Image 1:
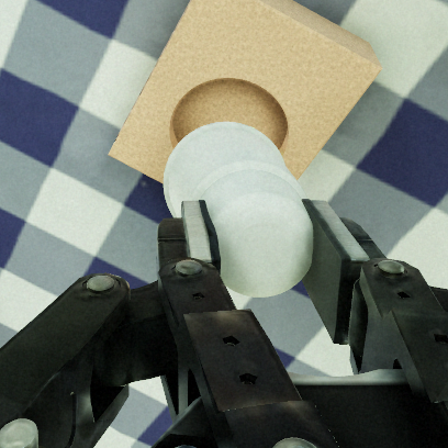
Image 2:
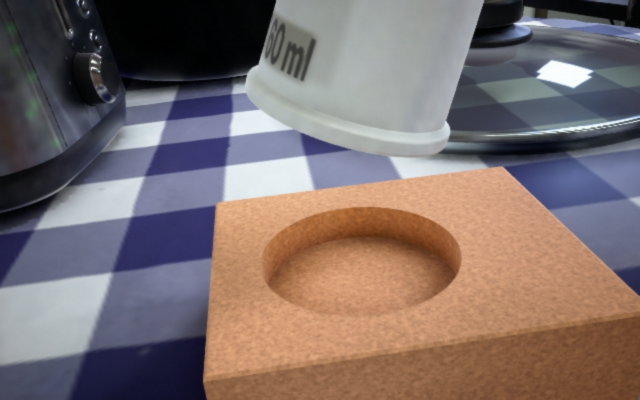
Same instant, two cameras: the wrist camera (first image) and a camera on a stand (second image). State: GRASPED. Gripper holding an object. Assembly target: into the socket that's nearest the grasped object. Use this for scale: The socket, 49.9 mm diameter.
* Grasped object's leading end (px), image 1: (224, 182)
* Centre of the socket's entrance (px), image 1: (227, 133)
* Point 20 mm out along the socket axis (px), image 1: (225, 155)
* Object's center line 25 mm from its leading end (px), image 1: (235, 200)
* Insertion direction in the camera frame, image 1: [0.18, -0.44, 0.88]
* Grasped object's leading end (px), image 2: (346, 113)
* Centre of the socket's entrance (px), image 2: (359, 253)
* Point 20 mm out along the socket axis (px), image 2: (355, 181)
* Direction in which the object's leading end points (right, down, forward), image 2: [-0.26, 0.87, 0.42]
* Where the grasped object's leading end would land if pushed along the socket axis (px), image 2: (354, 257)
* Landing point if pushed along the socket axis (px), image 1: (229, 137)

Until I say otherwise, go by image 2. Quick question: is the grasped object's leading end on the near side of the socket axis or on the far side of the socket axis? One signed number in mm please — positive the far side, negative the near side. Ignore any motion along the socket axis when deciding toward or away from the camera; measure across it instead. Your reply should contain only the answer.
-1.8

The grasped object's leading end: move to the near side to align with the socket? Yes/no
No

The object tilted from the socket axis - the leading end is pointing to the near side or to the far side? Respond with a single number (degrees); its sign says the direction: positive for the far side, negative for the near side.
-1

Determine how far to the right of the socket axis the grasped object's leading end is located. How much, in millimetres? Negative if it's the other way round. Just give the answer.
-1.2

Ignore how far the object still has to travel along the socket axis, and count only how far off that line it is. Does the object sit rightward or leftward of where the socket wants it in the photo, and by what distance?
Leftward, 1.2 mm

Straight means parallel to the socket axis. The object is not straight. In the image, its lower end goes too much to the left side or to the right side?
left

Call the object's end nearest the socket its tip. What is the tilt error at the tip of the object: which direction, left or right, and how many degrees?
Left, 20°

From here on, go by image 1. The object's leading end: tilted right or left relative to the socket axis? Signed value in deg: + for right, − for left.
-9

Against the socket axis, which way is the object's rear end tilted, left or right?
Right
